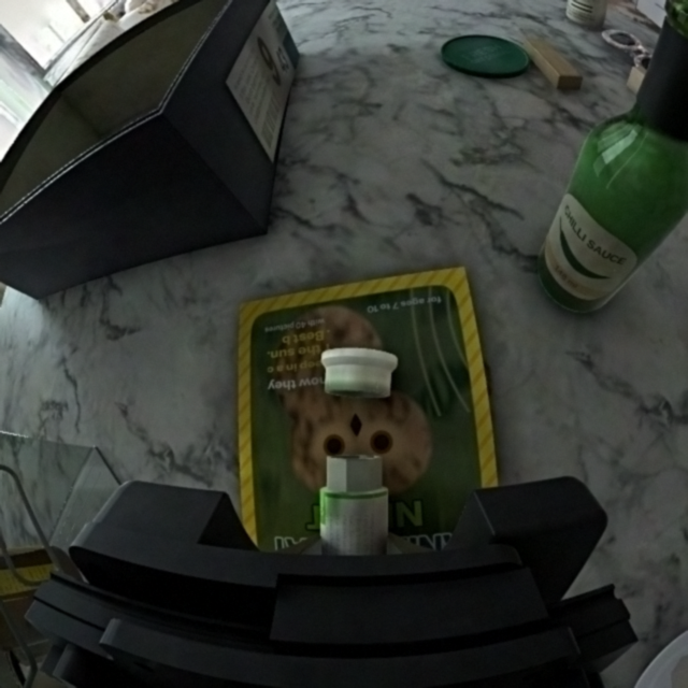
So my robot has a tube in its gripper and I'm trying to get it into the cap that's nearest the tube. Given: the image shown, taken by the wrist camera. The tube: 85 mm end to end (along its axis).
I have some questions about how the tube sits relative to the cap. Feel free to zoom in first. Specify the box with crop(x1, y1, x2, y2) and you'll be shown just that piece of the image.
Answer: crop(200, 330, 470, 600)
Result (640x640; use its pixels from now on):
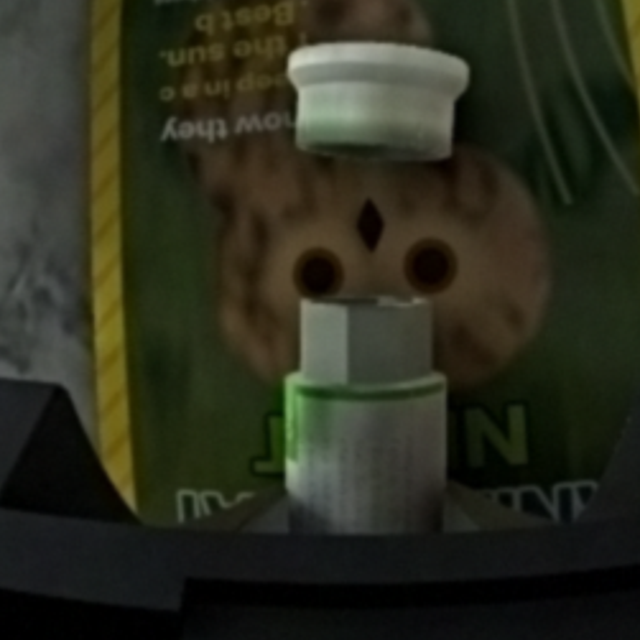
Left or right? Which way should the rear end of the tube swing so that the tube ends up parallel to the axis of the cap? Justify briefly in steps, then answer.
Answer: Leading end at (365, 300)
30 mm back along its center line: (365, 462)
If it were straight, that would be at (352, 461)
The difference has a component of 12.5 px right
At about 5.6 px/mm, that's 12.5 / 5.6 = 2.2 mm
Its rear end leans asin(2.2 / 30) = 4° that way, so its leading end points left
Answer: left
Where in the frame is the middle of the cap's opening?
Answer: (372, 152)
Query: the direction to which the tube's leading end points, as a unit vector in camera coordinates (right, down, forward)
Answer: [0.00, -0.97, 0.24]
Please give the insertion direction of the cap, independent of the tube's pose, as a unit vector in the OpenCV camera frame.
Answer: [0.07, -0.97, 0.24]
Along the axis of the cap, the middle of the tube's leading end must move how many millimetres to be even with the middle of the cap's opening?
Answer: 27.3 mm
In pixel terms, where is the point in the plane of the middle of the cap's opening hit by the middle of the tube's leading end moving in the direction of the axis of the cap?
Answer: (375, 149)
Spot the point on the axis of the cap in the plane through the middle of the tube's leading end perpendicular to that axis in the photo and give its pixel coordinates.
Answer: (362, 298)
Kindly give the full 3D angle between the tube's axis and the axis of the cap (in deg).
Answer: 4°
